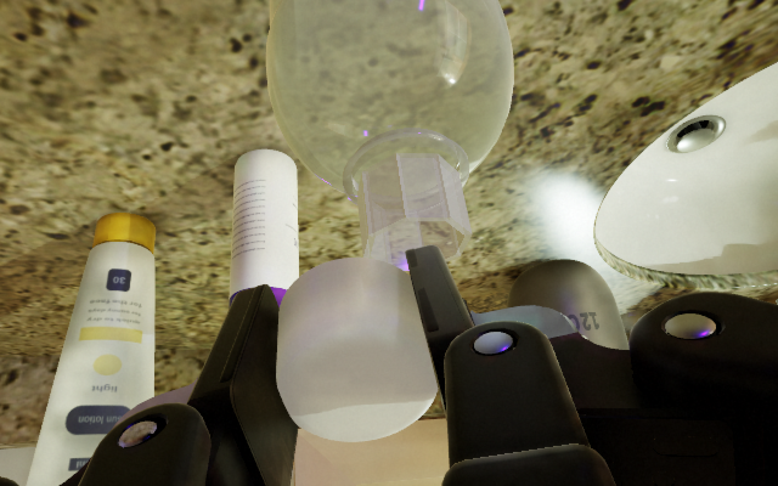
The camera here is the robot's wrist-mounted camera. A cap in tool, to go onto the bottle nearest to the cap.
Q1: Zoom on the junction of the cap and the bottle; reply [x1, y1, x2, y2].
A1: [100, 36, 550, 486]
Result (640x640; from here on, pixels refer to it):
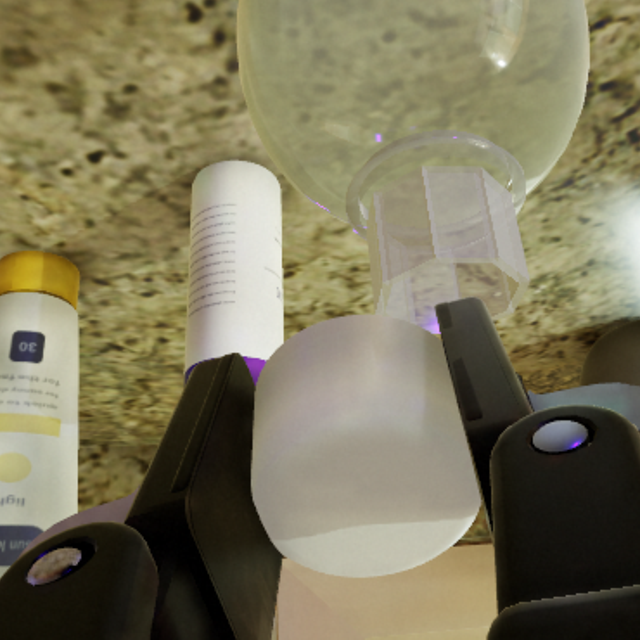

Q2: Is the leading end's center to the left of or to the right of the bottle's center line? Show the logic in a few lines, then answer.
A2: Leading end at (361, 398), bottle at (451, 298)
Gap along the axis ≈ 14.1 mm
Pushed straight on, it lands at (352, 307)
Its miss has a component of 99.5 px to the left
Scale that way ≈ 7.0 px/mm
Offset = 99.5 / 7.0 = 14.2 mm
=> Left

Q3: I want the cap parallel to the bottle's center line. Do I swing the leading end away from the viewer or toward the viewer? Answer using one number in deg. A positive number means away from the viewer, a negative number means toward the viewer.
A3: -24
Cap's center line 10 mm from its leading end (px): (365, 452)
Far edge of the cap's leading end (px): (374, 470)
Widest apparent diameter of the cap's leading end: 210 px
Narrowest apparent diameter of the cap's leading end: 157 px
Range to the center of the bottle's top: 11.9 cm
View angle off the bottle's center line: 60°
